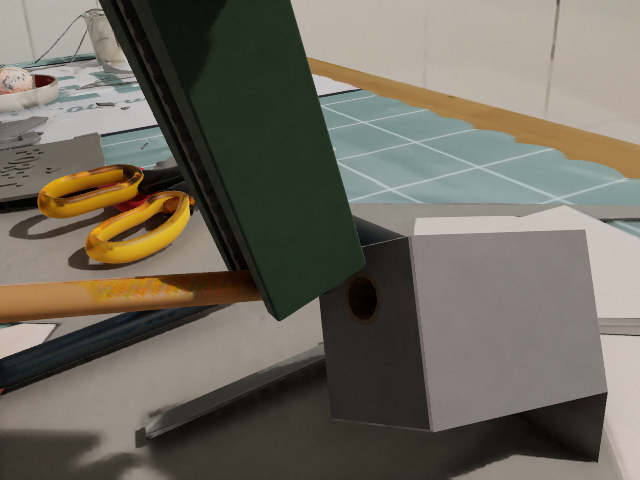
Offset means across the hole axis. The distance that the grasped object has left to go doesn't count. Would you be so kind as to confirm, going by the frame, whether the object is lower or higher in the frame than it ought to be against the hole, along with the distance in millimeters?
Higher, 5.0 mm
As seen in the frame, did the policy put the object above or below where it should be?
Above
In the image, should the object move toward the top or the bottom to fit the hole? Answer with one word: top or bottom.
bottom
